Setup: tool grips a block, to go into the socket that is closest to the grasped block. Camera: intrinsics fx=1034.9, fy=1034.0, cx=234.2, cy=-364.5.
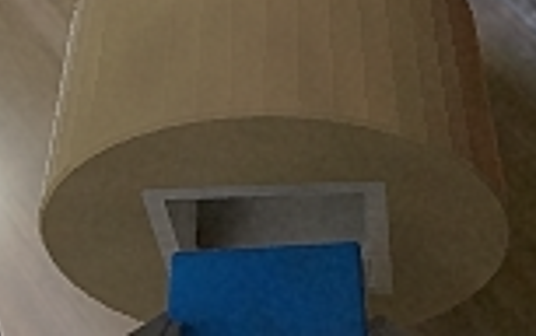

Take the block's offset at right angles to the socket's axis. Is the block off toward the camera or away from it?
toward
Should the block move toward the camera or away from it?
away
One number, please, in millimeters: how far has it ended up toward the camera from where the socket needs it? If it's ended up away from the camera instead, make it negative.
+4 mm
